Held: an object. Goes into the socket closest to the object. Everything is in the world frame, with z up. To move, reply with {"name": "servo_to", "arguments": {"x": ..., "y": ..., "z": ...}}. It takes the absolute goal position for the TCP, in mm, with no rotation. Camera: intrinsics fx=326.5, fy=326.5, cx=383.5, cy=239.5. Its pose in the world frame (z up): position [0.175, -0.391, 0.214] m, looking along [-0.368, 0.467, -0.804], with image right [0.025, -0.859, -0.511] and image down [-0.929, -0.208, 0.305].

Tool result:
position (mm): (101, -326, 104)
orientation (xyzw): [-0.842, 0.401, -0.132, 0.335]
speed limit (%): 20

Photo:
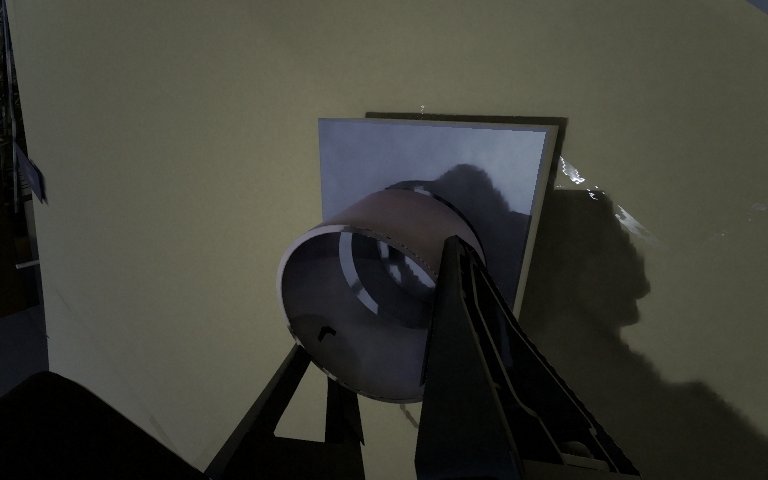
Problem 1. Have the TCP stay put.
{"name": "servo_to", "arguments": {"x": 101, "y": -326, "z": 104}}
